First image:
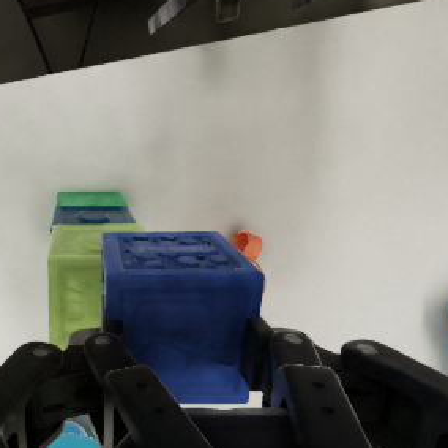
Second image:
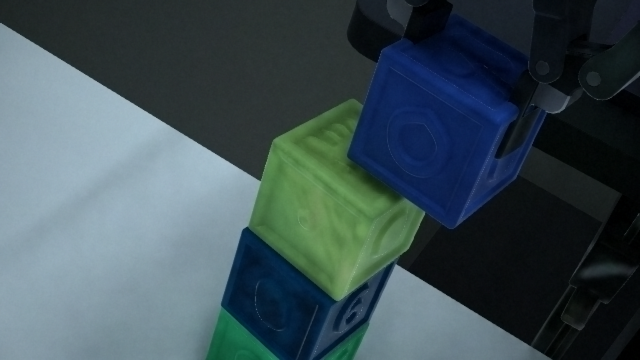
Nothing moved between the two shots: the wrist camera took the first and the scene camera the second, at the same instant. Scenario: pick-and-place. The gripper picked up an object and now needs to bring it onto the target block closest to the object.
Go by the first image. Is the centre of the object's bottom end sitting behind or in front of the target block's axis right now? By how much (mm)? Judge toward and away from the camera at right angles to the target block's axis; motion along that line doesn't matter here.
5.6 mm in front

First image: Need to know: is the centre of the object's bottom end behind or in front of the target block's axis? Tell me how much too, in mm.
5.6 mm in front

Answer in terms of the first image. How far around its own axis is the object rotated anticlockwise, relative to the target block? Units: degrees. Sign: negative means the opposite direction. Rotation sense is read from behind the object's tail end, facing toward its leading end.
0.9

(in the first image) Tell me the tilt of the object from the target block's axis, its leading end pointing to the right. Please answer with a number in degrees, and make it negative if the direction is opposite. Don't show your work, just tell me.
1.9

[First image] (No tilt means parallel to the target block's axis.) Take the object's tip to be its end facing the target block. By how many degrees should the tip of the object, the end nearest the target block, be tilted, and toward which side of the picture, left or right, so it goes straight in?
1.9° to the left

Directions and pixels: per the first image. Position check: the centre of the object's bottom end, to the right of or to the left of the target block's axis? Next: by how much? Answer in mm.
28.9 mm right

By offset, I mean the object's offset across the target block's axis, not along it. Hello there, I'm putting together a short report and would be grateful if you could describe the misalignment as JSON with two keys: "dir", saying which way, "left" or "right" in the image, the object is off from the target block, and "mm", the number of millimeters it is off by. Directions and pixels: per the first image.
{"dir": "right", "mm": 28.9}

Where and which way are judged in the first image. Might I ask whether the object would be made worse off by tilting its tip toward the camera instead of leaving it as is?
No

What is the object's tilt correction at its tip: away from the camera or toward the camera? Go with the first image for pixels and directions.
The tip needs 2.2° toward the camera.
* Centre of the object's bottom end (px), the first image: (157, 284)
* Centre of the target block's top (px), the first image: (102, 306)
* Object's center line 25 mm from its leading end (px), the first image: (166, 307)
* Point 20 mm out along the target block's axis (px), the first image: (105, 327)
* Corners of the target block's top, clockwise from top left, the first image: (46, 257), (160, 255), (153, 350), (50, 352)
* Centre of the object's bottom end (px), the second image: (431, 169)
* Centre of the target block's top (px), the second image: (362, 151)
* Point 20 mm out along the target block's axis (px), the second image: (376, 114)
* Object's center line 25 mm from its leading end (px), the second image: (450, 121)
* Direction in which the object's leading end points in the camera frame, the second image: [-0.24, 0.75, 0.61]
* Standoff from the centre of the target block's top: 3.4 mm
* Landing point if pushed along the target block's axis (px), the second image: (429, 175)
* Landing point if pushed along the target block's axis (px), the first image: (156, 281)

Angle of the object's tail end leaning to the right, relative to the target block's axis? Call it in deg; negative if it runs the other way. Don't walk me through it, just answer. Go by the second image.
-1.6

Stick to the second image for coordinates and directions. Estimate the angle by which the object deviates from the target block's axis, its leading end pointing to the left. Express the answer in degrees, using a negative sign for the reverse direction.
-1.6
